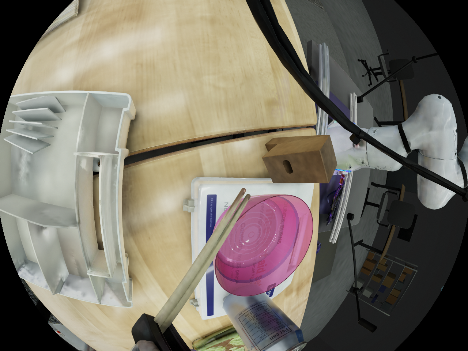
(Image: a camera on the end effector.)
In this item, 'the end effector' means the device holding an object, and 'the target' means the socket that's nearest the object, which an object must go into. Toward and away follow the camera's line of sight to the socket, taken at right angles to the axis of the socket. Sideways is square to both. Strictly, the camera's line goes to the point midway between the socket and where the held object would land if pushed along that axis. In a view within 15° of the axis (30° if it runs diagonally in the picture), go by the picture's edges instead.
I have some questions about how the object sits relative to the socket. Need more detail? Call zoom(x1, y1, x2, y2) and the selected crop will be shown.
zoom(190, 100, 330, 240)
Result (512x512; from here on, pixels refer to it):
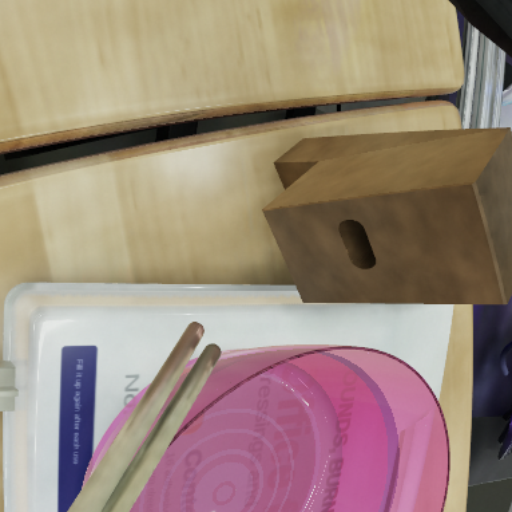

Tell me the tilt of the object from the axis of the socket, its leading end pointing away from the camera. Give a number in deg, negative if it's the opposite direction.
+0.3

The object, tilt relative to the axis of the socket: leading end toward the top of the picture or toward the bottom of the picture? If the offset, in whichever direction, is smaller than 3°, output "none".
up

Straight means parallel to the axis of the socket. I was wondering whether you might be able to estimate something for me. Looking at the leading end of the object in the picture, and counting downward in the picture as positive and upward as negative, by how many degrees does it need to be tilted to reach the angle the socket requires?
+13.7°

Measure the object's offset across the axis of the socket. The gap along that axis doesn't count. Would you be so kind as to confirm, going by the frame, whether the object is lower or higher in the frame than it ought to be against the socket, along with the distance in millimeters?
Higher, 10 mm
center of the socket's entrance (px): [357, 244]
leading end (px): [207, 336]
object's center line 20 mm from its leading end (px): [161, 411]
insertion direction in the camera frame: [0.67, -0.54, 0.51]
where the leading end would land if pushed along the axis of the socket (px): [330, 217]
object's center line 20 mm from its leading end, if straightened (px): [143, 396]
